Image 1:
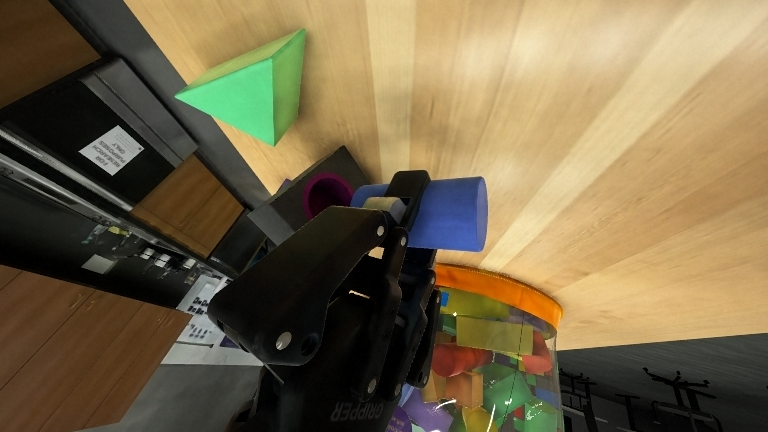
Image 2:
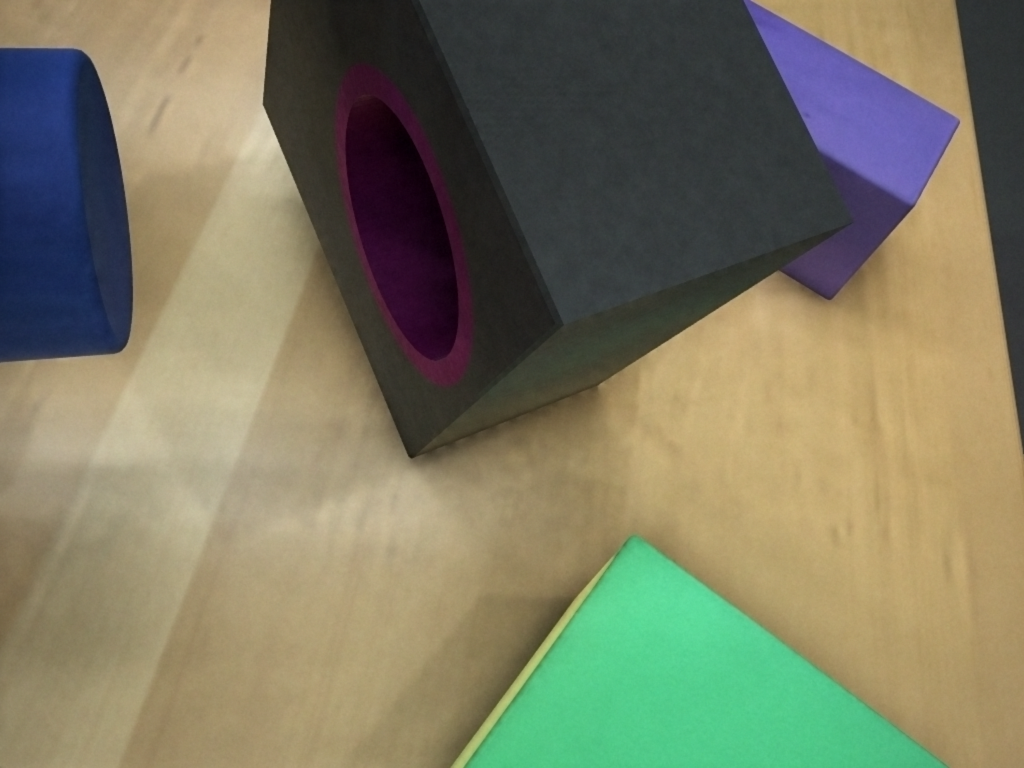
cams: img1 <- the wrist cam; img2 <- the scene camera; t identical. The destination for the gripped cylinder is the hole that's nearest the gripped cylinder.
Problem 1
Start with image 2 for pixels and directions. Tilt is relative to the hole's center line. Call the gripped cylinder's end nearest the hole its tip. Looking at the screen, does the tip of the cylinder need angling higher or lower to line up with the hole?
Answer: Higher

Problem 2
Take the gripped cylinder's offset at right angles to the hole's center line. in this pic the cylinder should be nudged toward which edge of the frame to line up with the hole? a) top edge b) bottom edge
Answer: b

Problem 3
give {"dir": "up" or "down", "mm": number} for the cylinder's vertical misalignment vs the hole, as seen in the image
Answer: {"dir": "up", "mm": 14.1}

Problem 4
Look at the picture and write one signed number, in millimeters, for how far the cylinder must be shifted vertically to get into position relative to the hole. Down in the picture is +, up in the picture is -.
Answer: +14.1 mm

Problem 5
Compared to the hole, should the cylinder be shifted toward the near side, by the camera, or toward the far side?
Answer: Toward the far side, 4.7 mm.

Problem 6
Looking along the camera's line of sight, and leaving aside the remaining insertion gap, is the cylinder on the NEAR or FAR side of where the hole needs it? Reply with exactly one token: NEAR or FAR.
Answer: NEAR

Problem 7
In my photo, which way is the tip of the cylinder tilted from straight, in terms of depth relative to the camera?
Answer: Toward the camera

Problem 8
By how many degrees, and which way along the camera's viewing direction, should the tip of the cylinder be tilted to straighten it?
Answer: 10° away from the camera
